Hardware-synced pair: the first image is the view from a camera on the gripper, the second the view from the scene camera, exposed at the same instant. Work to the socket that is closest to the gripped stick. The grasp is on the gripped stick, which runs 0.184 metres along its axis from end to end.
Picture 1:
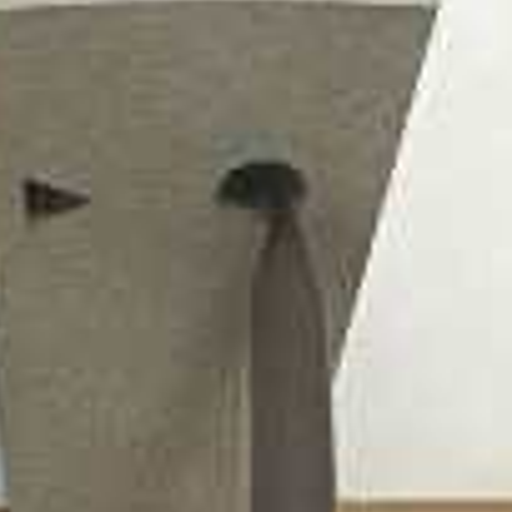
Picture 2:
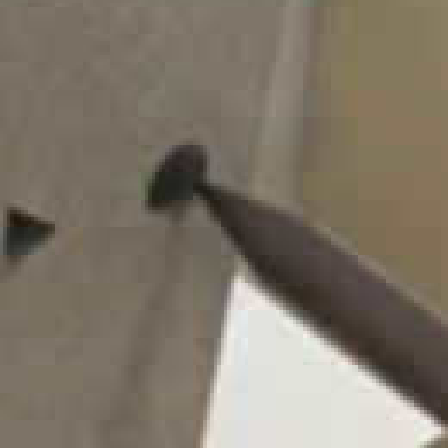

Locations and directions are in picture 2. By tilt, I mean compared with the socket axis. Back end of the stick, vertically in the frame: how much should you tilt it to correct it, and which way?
8°, up
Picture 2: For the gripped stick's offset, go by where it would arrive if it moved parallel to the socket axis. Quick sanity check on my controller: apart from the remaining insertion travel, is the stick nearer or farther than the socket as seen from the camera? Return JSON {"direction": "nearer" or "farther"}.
{"direction": "farther"}
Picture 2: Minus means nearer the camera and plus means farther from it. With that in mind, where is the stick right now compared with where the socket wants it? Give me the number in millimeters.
+2.1 mm
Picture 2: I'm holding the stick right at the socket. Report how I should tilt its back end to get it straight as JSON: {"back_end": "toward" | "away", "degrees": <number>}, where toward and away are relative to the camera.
{"back_end": "away", "degrees": 4}
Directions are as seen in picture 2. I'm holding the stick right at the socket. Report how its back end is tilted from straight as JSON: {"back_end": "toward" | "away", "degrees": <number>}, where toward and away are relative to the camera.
{"back_end": "toward", "degrees": 4}
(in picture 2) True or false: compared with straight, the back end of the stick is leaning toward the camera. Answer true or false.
true
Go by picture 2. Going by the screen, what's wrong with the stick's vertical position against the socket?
It's high
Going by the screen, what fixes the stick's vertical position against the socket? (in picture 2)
Bring it lower
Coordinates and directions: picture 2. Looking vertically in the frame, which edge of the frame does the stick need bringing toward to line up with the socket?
The bottom edge
